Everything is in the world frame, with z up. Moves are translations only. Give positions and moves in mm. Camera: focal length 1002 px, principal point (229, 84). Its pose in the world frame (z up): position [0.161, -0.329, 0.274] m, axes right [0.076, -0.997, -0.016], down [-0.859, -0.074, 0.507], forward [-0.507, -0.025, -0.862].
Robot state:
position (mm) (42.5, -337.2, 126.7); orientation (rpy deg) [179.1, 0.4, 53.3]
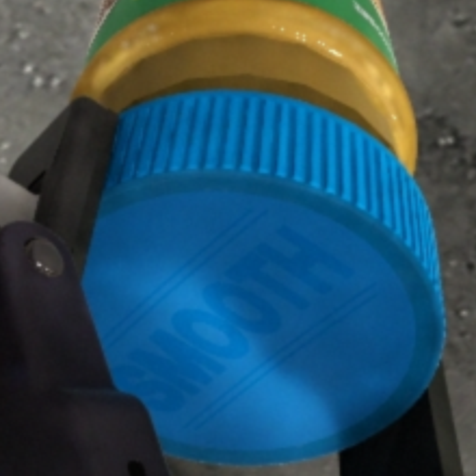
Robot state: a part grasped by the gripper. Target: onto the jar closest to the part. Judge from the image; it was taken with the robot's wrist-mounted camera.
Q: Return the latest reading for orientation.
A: [179.1, 0.4, 53.3]
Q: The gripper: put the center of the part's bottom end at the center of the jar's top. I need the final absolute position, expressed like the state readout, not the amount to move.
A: (42.3, -337.6, 119.5)
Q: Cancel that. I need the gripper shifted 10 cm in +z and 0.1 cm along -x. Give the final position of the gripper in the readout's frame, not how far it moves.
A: (41.5, -337.2, 226.7)
